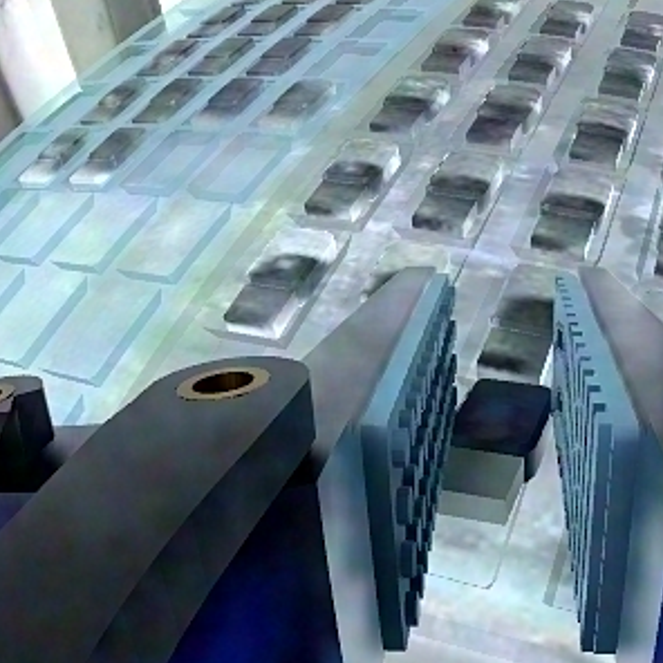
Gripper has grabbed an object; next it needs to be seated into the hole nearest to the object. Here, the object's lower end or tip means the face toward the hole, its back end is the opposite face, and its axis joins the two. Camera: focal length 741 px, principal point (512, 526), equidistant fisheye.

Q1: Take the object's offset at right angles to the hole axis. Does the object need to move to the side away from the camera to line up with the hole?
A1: Yes
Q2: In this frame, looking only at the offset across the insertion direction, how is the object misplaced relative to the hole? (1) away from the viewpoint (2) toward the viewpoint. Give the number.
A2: 2
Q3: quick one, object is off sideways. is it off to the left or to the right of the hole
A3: to the right
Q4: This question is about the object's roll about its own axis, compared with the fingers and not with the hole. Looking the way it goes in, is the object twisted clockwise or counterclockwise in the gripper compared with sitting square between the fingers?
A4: It's twisted clockwise in the gripper.
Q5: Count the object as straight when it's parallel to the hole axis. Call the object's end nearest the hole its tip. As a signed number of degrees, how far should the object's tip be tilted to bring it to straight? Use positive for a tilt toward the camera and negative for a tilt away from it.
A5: -20°
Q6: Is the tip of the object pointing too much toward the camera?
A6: Yes
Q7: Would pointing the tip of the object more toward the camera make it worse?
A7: Yes
